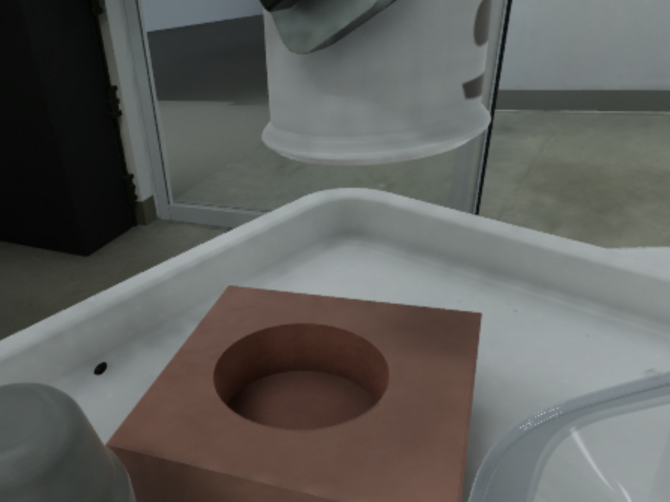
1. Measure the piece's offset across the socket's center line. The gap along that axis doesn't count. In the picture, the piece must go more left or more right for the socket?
More left
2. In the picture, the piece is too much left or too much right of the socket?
Too much right
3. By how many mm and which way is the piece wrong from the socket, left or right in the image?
16 mm right
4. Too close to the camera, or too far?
Too close.
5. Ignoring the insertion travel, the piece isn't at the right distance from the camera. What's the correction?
Move it farther from the camera.
